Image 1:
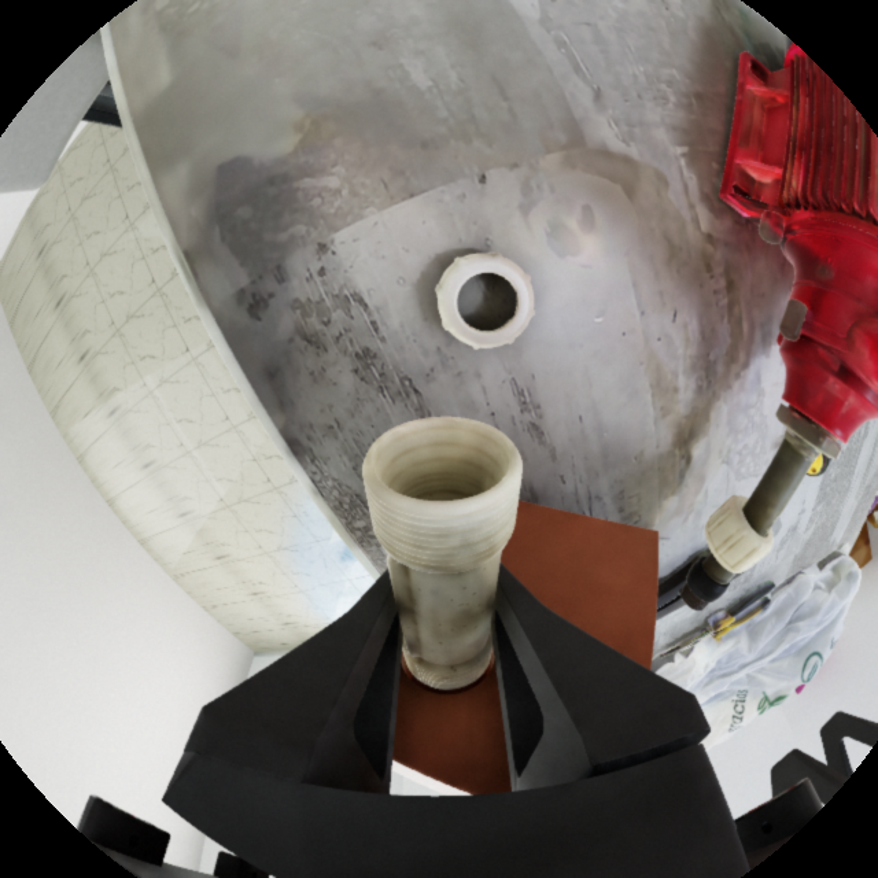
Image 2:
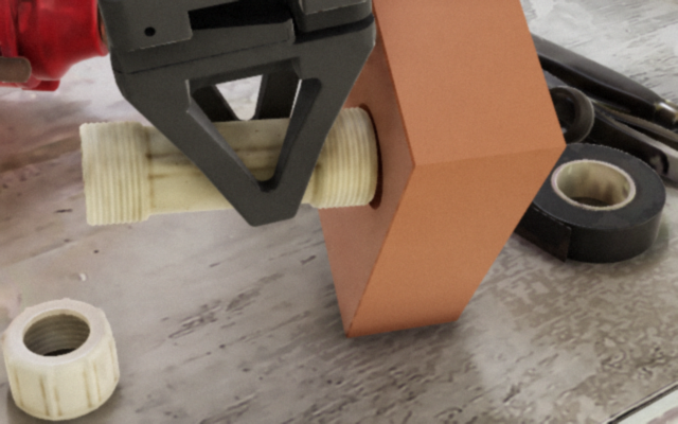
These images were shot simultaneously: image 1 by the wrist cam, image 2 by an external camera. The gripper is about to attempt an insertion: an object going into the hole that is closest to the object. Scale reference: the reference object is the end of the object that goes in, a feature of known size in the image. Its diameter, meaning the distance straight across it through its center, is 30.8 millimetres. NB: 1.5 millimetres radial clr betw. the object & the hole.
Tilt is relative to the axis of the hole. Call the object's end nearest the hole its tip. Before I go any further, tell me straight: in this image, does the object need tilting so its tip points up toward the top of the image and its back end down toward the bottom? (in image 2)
Yes
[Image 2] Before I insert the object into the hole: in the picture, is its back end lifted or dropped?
Lifted
